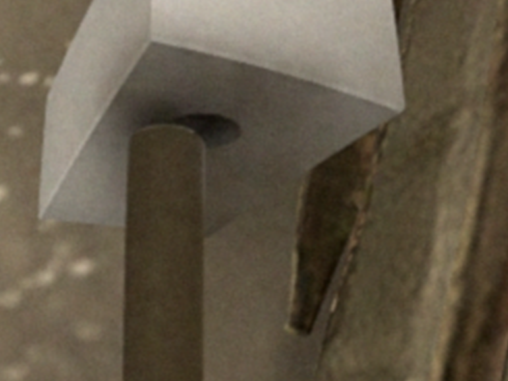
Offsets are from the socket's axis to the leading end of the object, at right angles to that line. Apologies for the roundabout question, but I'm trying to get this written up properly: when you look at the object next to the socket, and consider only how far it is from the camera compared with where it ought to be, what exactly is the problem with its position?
It's too close to the camera
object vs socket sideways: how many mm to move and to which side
5 mm, right
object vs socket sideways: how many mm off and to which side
5 mm, left
